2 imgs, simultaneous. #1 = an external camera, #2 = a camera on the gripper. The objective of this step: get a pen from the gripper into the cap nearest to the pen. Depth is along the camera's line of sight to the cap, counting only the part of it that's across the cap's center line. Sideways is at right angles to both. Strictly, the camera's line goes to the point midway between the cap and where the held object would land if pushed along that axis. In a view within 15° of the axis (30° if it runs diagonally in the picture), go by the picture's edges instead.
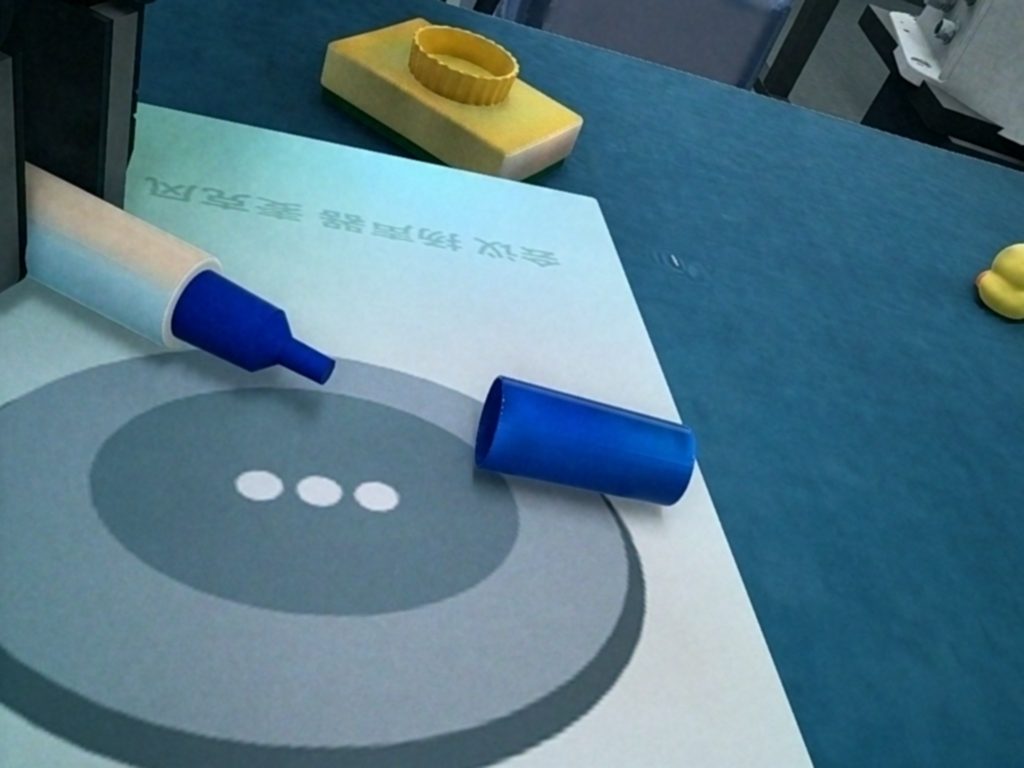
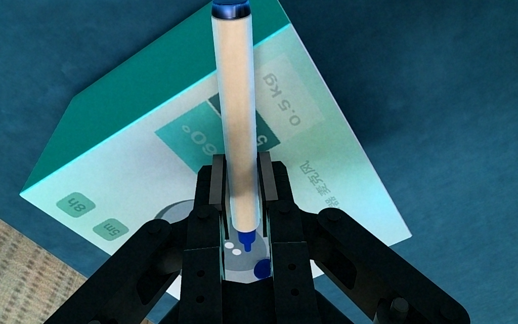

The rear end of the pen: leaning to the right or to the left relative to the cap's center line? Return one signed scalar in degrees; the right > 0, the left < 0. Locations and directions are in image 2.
20

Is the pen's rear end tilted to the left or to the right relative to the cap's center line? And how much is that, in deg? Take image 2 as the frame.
20° right

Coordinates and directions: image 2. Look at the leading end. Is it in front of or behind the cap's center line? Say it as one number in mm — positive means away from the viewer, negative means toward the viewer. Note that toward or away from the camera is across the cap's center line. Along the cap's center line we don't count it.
-1.8

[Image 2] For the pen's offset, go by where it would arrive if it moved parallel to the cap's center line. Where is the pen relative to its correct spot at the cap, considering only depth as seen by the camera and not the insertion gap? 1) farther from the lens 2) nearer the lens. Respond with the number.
2
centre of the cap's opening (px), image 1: (488, 421)
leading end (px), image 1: (328, 372)
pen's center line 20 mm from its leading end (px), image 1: (206, 310)
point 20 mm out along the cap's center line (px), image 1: (354, 389)
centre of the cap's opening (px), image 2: (263, 268)
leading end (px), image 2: (247, 249)
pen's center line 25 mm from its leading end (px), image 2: (245, 218)
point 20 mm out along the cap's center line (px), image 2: (250, 250)
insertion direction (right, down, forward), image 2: [0.40, 0.70, 0.59]
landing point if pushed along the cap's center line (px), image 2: (264, 271)
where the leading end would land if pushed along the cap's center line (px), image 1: (492, 411)

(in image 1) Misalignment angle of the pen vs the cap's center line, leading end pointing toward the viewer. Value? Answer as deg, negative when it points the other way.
18

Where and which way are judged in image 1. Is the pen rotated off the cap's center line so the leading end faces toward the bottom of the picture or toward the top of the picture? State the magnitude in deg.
13° down

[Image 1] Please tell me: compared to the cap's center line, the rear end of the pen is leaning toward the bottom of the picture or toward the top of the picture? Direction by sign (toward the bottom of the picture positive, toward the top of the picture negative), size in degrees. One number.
-13
